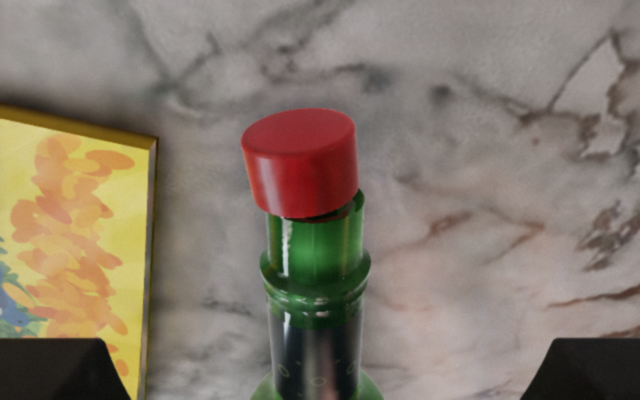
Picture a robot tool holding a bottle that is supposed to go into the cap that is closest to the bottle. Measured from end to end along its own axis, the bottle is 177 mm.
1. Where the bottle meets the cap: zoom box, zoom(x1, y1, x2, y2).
zoom(140, 50, 490, 400)
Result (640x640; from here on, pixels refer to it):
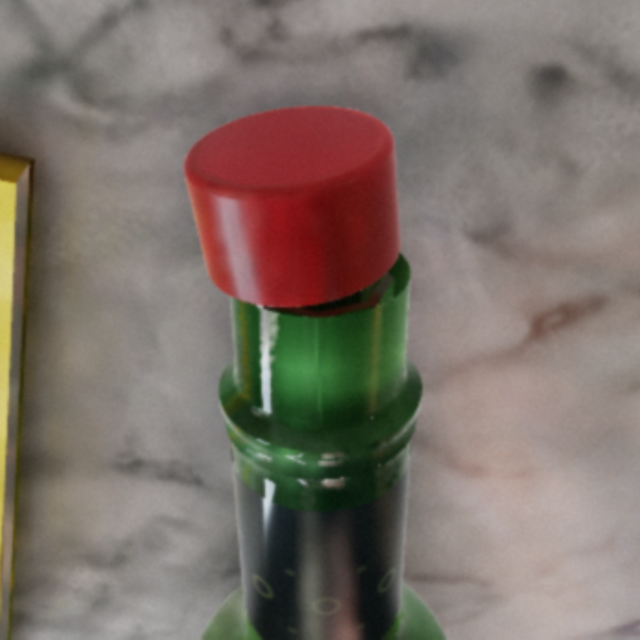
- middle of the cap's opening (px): [303, 249]
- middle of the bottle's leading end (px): [319, 269]
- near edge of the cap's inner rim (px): [310, 304]
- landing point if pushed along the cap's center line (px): [316, 247]
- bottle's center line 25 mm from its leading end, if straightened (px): [339, 416]
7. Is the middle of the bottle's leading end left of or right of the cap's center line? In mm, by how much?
right, 1.6 mm
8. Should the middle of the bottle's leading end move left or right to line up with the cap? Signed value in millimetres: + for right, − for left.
-1.6
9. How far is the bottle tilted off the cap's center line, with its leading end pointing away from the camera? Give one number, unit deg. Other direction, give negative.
4
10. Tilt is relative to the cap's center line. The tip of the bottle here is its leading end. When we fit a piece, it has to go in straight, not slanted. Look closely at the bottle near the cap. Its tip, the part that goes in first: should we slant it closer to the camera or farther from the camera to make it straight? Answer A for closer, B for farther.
A
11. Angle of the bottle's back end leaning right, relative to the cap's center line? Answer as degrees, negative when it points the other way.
-6
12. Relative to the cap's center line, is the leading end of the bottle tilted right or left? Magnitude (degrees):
right, 6°
